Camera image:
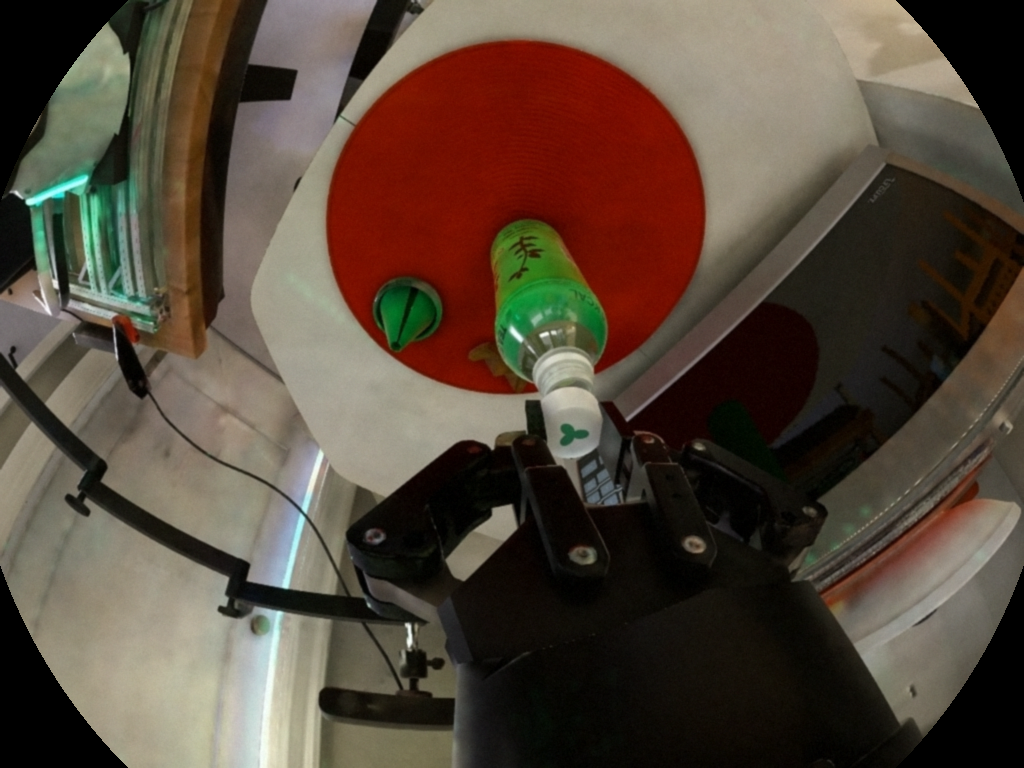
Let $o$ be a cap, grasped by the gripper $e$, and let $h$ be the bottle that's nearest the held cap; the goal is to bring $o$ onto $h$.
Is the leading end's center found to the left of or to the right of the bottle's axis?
left

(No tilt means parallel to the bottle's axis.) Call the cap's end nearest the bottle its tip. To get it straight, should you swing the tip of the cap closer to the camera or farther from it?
closer

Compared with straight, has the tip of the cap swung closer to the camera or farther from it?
farther

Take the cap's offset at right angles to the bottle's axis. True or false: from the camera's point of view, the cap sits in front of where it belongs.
False

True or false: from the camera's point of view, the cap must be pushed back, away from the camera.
False

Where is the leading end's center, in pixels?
[567, 412]

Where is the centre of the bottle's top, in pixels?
[570, 397]

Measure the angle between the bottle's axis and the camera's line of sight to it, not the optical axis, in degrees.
44

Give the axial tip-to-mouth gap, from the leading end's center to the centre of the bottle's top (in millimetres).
8

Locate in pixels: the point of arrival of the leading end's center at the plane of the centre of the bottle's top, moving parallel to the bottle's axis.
[564, 401]

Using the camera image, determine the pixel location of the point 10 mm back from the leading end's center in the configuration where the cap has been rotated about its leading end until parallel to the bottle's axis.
[571, 428]
